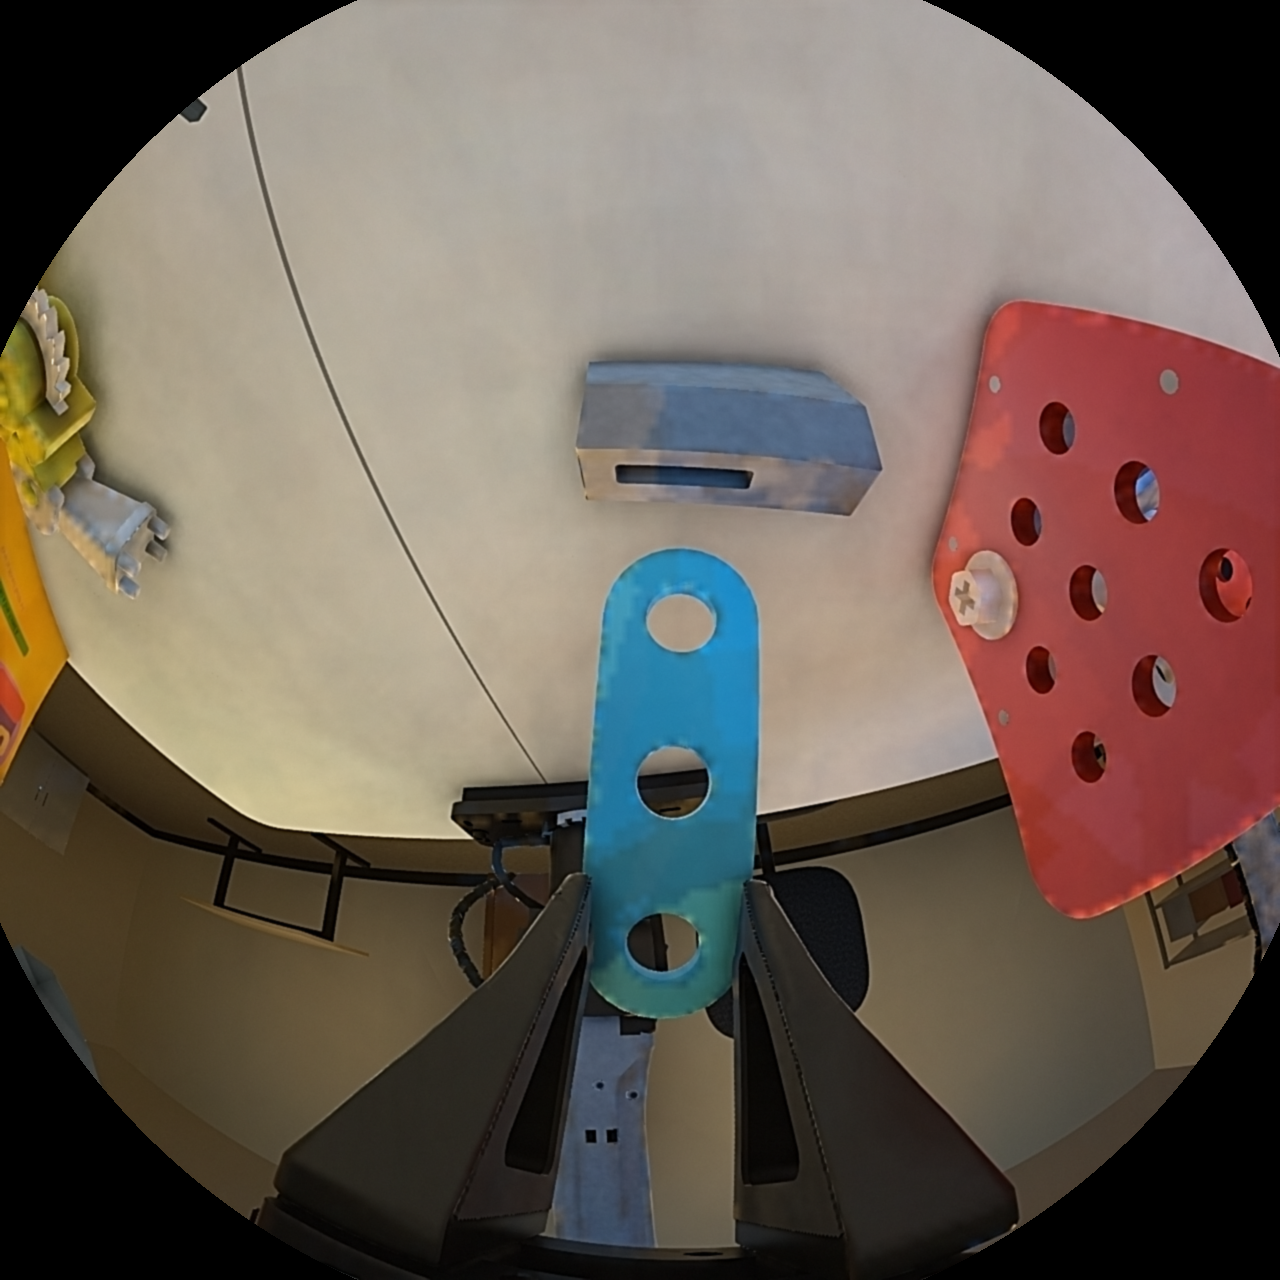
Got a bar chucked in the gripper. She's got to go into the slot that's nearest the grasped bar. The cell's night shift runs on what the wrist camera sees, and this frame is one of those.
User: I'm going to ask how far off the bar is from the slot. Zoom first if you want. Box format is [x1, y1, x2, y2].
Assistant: [250, 420, 940, 1110]
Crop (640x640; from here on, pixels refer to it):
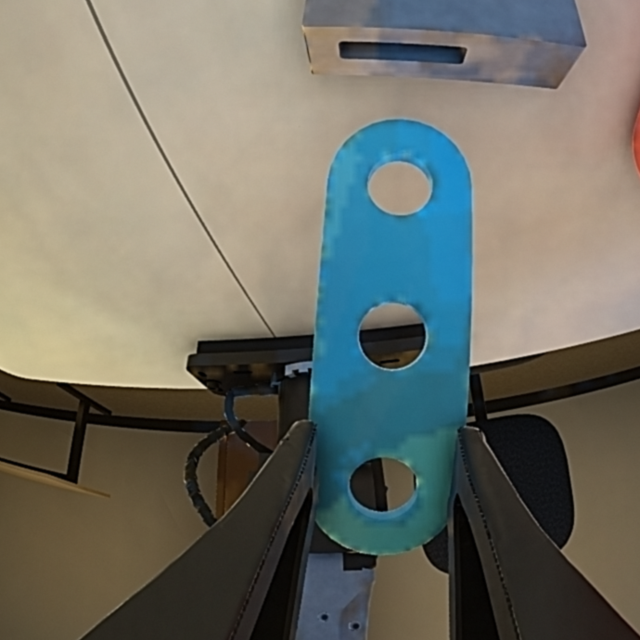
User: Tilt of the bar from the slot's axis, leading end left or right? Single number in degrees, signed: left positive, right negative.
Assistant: -1
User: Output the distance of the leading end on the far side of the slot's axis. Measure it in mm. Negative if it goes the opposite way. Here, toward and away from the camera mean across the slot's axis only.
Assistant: 5
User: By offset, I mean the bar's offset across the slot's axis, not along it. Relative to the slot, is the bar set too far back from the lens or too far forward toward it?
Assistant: Too far back from the lens, 5 mm.
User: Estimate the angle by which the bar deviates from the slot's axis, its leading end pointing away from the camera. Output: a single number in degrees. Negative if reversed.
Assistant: 1
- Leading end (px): (401, 123)
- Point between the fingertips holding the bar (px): (386, 442)
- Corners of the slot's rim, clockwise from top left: (338, 41), (468, 47), (462, 64), (339, 58)
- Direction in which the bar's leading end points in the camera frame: [0.06, -0.95, 0.30]
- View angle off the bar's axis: 62 degrees
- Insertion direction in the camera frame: [0.05, -0.96, 0.29]
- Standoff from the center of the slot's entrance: 19 mm
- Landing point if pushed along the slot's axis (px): (402, 63)
